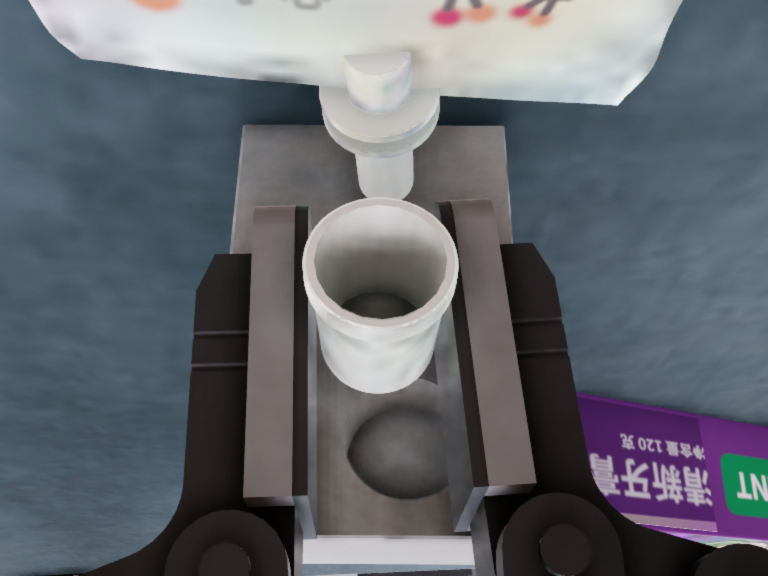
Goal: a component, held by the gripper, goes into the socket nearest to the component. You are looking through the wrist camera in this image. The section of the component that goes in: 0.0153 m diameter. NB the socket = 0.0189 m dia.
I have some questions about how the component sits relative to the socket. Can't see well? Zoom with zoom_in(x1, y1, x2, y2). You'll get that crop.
zoom_in(170, 120, 580, 530)
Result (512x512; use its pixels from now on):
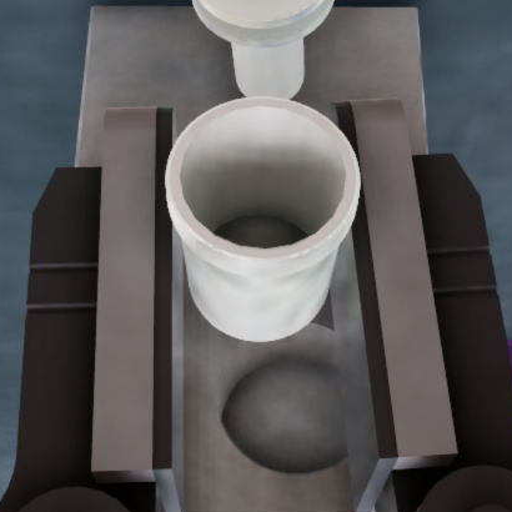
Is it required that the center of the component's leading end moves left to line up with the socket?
No
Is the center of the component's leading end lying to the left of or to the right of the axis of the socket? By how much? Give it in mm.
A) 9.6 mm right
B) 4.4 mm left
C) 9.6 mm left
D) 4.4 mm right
B
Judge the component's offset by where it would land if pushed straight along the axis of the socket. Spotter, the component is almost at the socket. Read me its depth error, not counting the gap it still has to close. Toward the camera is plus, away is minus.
-5.2 mm
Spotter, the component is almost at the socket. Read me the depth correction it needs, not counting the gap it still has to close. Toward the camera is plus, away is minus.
+5.2 mm
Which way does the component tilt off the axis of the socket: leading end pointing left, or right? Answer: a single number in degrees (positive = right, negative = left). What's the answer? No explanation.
-1
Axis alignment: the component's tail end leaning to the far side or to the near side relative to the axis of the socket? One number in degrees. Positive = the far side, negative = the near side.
1
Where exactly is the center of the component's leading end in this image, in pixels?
[258, 282]
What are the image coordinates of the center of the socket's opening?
[295, 394]
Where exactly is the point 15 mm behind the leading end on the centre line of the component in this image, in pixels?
[261, 212]
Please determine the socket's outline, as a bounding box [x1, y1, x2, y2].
[216, 321, 375, 473]
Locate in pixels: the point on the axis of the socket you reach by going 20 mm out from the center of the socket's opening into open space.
[300, 331]
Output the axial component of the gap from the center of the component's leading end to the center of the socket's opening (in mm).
20.3 mm
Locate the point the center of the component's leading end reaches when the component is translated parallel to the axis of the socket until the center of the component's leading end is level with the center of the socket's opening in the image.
[259, 352]
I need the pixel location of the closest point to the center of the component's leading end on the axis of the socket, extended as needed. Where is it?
[300, 329]
